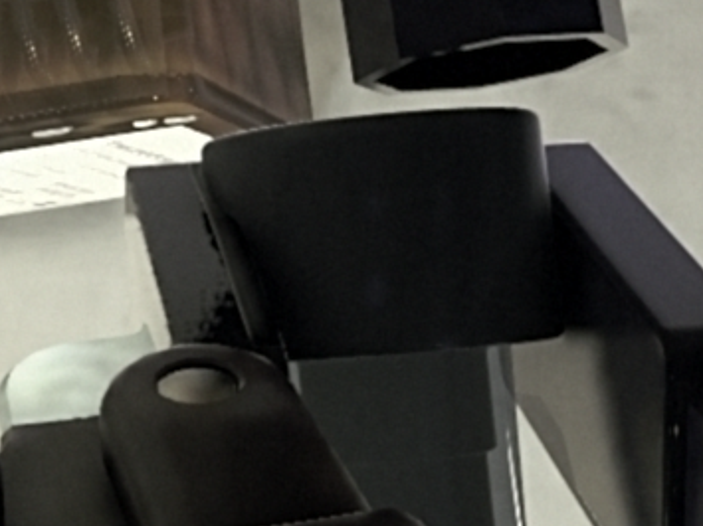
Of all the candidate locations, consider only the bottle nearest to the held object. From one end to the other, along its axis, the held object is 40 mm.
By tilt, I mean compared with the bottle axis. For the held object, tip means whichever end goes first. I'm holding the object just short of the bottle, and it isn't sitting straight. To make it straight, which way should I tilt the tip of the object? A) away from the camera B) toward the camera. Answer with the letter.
A
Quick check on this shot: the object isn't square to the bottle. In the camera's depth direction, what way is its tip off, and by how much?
Toward the camera, 4°
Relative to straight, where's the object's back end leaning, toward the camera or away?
It's leaning away from the camera.
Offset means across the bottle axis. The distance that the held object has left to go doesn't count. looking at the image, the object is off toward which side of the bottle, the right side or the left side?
the left side
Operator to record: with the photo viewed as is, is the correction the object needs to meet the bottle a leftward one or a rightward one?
Rightward
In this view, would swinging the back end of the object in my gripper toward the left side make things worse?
Yes
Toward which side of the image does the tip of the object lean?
Right
